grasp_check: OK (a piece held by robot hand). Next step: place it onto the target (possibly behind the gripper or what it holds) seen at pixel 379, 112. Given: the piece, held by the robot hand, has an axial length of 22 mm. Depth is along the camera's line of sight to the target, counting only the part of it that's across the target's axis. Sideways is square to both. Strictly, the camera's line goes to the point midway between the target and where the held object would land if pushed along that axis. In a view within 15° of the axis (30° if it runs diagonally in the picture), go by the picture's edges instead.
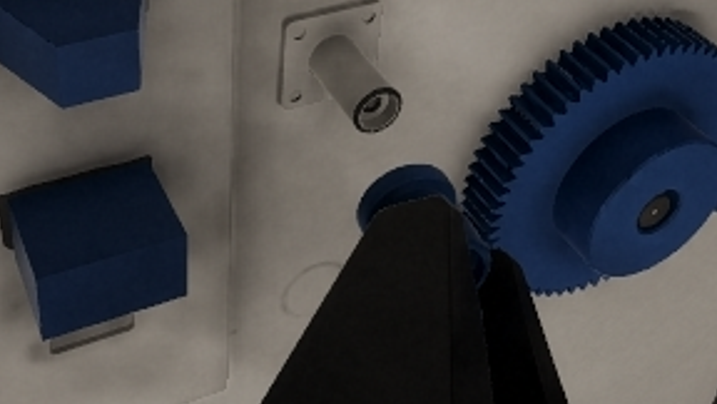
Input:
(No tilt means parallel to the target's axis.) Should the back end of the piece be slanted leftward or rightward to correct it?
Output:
It should be slanted rightward.
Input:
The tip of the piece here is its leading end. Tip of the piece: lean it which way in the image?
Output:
Left
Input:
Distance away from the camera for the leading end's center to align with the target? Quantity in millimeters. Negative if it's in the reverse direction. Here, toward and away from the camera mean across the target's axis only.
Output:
-1.8
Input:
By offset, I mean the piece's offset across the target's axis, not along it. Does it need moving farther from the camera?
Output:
No.
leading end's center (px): [402, 200]
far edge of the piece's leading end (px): [423, 225]
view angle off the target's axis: 49 degrees
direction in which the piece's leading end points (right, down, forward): [-0.27, -0.52, 0.81]
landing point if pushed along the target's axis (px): [355, 142]
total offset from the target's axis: 5.9 mm
